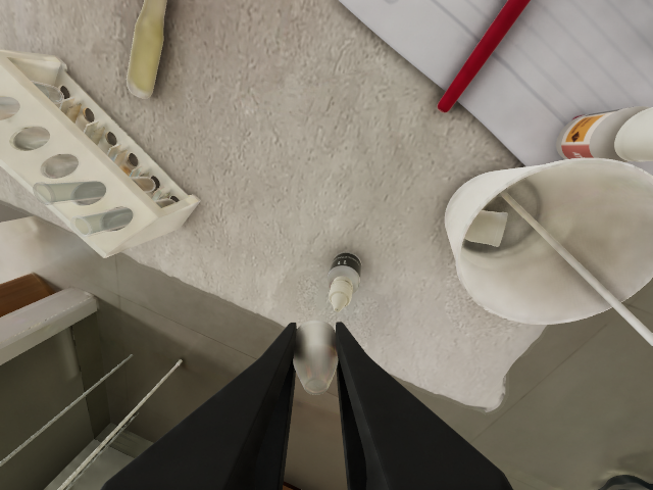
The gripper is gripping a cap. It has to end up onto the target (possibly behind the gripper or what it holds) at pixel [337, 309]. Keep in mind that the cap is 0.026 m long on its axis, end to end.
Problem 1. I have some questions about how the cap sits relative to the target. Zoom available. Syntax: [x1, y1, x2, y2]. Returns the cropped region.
[270, 300, 380, 410]
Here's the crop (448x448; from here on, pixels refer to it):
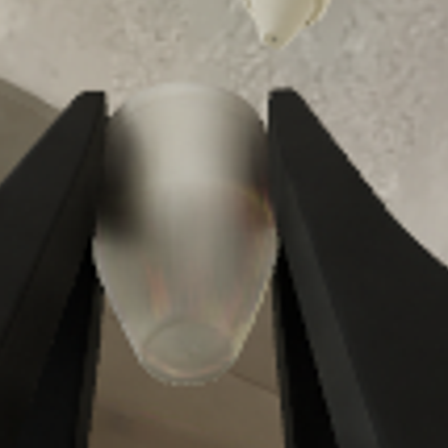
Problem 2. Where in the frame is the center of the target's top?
(273, 39)
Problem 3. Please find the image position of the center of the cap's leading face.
(184, 147)
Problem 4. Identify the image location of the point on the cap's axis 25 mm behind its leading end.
(189, 347)
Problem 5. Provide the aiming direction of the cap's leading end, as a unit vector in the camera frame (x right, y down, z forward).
[-0.06, -0.37, 0.93]
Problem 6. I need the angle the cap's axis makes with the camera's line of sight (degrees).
43°
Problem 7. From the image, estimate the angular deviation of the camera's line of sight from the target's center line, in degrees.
38°
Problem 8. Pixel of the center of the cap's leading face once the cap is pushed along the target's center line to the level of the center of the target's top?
(222, 36)
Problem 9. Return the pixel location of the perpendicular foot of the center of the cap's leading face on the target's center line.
(243, 152)
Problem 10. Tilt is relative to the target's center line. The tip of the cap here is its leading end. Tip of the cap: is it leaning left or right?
Left.
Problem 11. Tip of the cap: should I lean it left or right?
Right.
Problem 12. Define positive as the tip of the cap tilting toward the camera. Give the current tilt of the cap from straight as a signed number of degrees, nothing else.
-4
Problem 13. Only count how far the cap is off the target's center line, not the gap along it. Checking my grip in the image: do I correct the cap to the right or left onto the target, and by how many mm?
Right, 7 mm
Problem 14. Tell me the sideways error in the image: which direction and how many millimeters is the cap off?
Left, 7 mm
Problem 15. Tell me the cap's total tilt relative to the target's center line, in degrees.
15°
